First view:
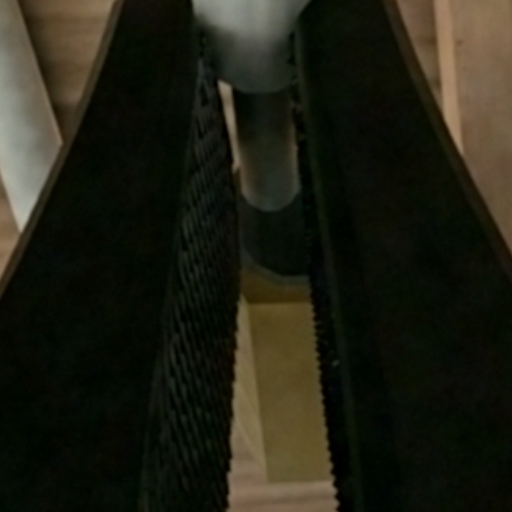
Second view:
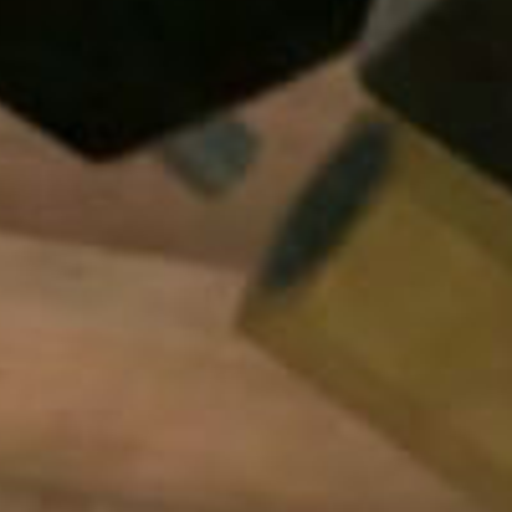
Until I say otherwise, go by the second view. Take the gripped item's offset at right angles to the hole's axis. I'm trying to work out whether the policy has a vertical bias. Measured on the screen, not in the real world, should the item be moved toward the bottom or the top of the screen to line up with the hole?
Top
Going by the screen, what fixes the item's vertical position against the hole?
Bring it higher
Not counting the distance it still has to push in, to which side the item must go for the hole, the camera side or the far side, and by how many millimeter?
To the far side, 1 mm.
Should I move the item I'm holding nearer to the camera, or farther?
I should move it farther.
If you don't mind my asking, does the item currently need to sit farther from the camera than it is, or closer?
farther
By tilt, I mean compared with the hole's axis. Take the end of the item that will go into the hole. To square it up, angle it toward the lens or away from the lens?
Toward the lens
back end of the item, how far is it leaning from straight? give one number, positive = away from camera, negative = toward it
-4°
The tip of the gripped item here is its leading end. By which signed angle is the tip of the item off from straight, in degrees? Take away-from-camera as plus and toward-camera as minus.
+4°
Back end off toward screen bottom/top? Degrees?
Toward screen top, 5°
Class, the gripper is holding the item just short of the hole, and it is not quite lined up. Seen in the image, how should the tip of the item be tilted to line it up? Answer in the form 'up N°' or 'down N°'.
up 5°
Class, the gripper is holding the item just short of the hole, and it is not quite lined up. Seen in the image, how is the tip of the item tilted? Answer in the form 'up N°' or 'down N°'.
down 5°
